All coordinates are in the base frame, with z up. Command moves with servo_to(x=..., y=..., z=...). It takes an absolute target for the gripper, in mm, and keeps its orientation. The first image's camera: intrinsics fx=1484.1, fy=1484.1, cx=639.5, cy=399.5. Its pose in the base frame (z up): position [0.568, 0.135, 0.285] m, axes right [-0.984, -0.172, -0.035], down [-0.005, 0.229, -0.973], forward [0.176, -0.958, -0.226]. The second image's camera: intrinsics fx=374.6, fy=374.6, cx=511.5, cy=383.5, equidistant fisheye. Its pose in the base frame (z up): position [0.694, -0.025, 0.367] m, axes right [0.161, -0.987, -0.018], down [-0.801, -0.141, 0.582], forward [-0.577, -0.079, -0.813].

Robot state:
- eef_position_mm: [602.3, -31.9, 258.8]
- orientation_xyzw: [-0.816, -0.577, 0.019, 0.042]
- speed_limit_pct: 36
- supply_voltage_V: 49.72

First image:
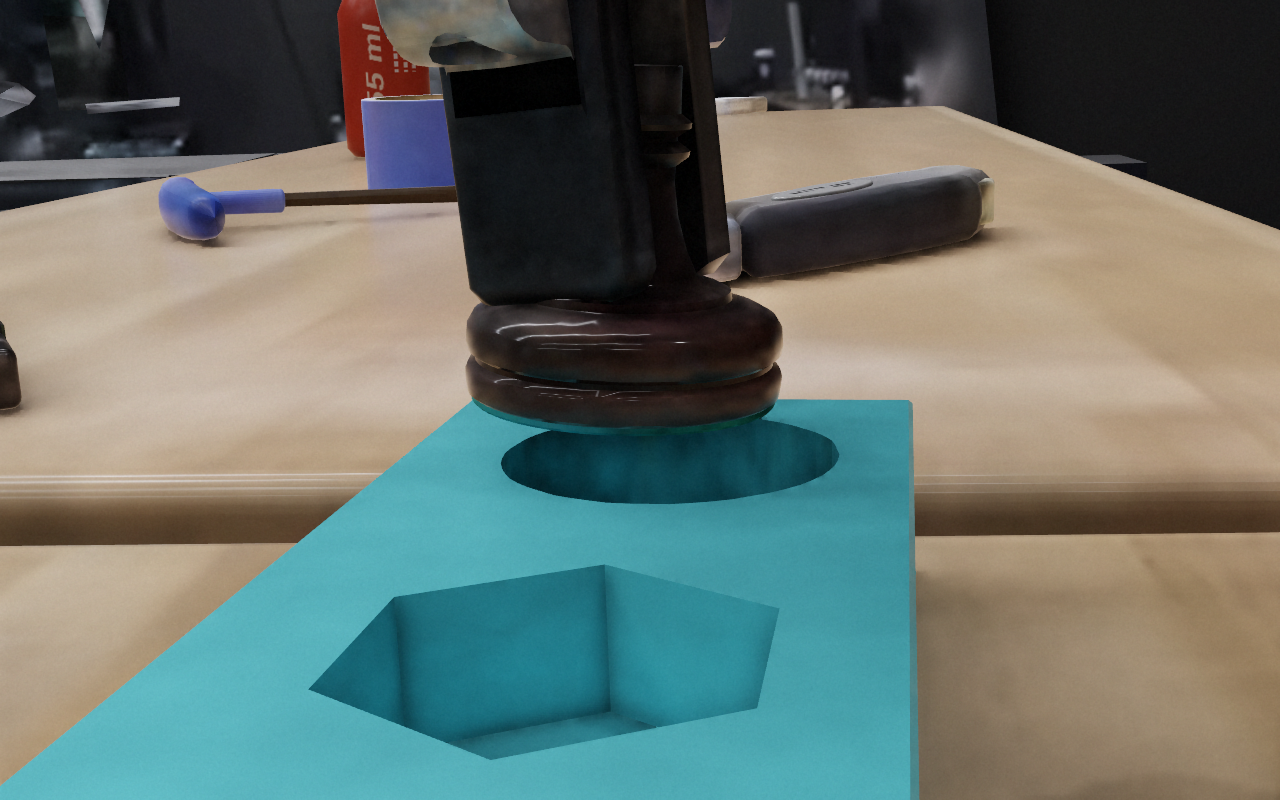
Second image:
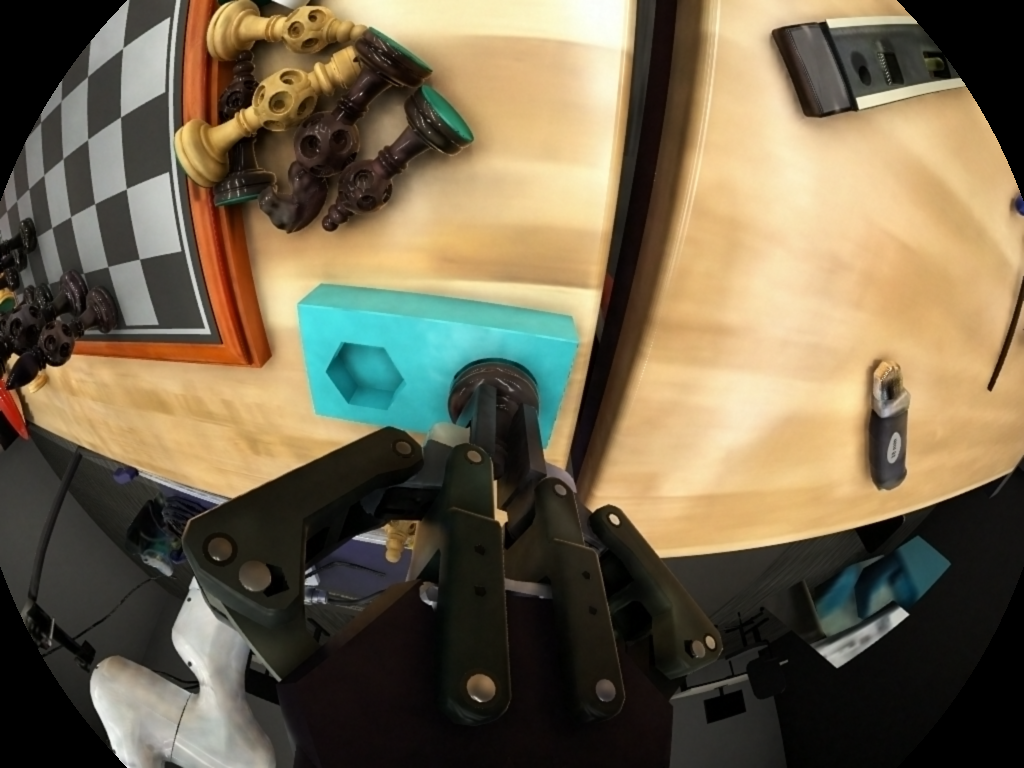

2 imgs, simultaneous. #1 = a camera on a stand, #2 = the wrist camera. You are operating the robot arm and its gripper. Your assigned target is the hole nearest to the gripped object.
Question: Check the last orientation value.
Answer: [-0.816, -0.577, 0.019, 0.042]
